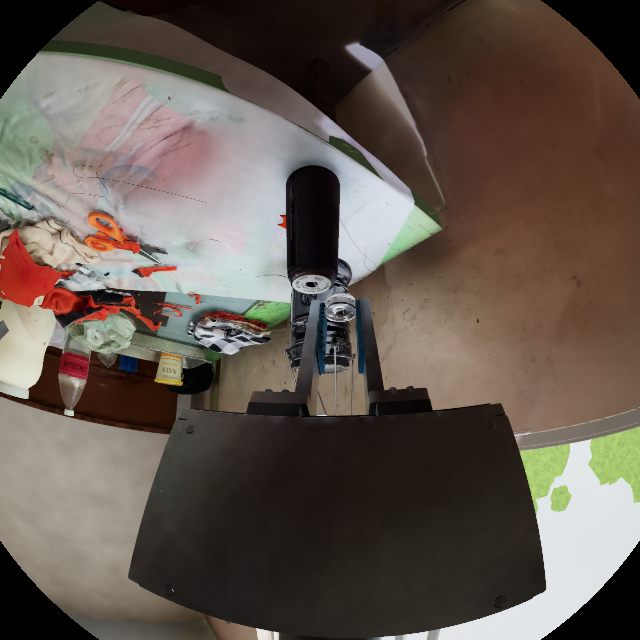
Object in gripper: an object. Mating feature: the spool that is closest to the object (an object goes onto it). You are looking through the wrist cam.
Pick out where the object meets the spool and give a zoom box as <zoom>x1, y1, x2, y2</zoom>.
<zoom>270, 240, 420, 390</zoom>
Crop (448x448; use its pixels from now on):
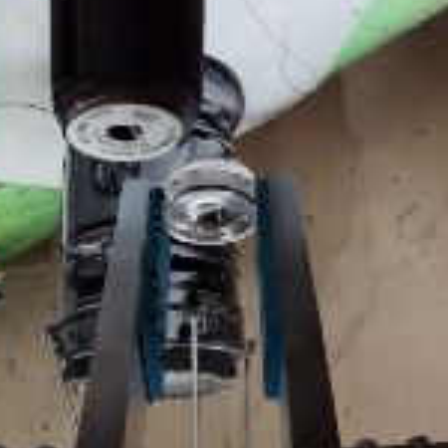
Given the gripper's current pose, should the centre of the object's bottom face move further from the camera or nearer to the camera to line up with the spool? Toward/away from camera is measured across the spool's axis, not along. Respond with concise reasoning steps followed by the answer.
Leading end at (208, 183), spool at (127, 132)
Gap along the axis ≈ 16.5 mm
Pushed straight on, it lands at (206, 120)
Its miss has a component of 10.6 px nearer to the camera
Scale that way ≈ 2.02 px/mm
Offset = 10.6 / 2.02 = 5.2 mm
So: Further
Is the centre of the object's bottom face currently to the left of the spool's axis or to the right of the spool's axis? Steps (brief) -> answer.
Leading end at (208, 183), spool at (127, 132)
Gap along the axis ≈ 16.5 mm
Pushed straight on, it lands at (206, 120)
Its miss has a component of 79.4 px to the right
Scale that way ≈ 4.17 px/mm
Offset = 79.4 / 4.17 = 19.0 mm
So: Right
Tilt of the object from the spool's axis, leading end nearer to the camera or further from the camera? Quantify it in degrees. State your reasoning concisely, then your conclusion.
If it were straight, the object would be seen about 65° from end-on
It's seen about 53° from end-on
Its rear end leans 65 - 53 = 12° nearer to the camera, so its leading end points further from the camera
So: Further, 12°
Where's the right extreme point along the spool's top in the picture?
(192, 131)
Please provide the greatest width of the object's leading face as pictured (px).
92 px
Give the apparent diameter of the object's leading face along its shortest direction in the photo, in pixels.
55 px
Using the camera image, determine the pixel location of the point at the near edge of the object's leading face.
(210, 154)
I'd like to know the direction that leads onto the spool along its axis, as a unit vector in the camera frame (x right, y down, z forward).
[0.00, -0.93, 0.36]
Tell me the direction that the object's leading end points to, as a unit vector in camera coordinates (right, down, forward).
[0.02, -0.84, 0.54]
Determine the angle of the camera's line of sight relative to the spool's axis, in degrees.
61°
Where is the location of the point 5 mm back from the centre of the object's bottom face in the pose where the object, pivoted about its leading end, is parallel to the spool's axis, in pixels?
(209, 203)
